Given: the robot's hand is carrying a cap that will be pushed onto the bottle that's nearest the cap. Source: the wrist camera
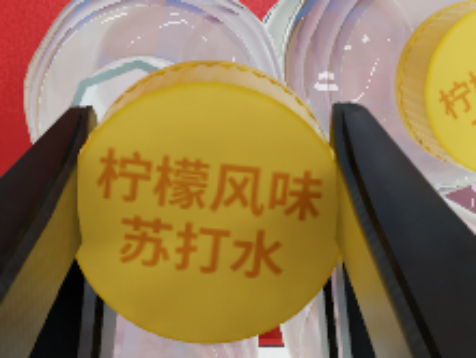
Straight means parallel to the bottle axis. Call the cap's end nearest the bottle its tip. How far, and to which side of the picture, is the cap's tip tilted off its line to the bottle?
2° to the right
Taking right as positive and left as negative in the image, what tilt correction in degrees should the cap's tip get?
-2°
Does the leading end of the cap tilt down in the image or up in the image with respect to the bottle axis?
up
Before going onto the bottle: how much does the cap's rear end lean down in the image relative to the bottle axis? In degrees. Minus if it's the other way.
2
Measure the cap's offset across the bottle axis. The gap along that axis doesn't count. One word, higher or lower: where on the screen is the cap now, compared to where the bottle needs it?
lower
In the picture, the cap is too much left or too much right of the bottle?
Too much right
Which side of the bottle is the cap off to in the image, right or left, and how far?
Right, 11 mm
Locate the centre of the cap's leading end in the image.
(209, 180)
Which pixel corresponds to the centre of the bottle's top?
(138, 139)
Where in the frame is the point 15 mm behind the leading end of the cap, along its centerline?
(206, 211)
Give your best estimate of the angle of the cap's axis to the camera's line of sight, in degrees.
13 deg
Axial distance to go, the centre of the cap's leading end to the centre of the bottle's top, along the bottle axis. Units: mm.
Unclear from nearly end-on: about 23 to 38 mm. A look from the side would help.
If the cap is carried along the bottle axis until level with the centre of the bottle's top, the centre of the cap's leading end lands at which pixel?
(207, 148)
